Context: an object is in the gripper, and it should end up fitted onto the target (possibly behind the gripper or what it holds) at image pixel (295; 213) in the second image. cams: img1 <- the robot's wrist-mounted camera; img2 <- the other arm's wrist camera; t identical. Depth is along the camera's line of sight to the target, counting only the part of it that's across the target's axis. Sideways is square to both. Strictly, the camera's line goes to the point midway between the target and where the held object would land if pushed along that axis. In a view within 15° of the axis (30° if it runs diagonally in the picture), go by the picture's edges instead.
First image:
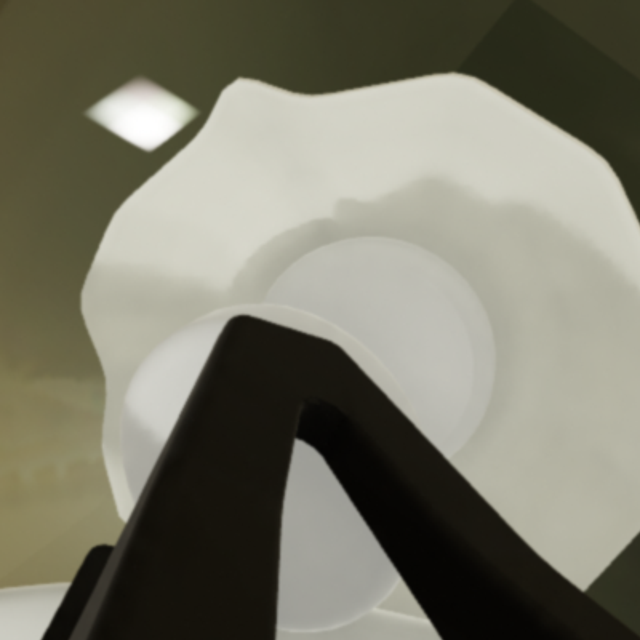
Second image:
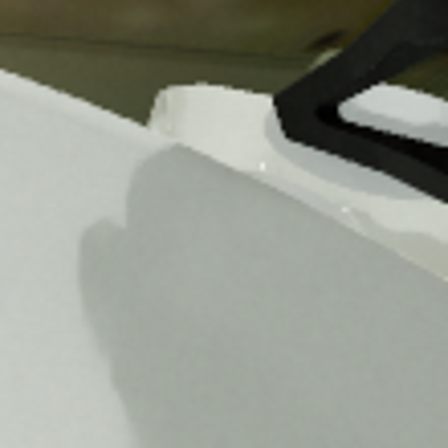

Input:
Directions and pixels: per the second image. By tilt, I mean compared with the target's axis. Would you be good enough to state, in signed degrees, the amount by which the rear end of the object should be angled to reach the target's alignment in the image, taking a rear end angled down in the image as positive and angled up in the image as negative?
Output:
+10.6°

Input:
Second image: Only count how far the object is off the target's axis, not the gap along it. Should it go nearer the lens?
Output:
No

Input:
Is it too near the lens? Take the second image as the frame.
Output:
Yes

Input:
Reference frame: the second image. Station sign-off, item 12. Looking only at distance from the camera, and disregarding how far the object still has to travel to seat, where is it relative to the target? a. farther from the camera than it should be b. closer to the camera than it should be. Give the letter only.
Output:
b

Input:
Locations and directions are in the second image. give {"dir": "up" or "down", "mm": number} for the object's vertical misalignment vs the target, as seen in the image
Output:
{"dir": "up", "mm": 4.1}

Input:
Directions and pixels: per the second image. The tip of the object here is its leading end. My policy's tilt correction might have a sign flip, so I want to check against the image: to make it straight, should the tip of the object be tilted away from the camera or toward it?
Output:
The tip should be tilted toward the camera.
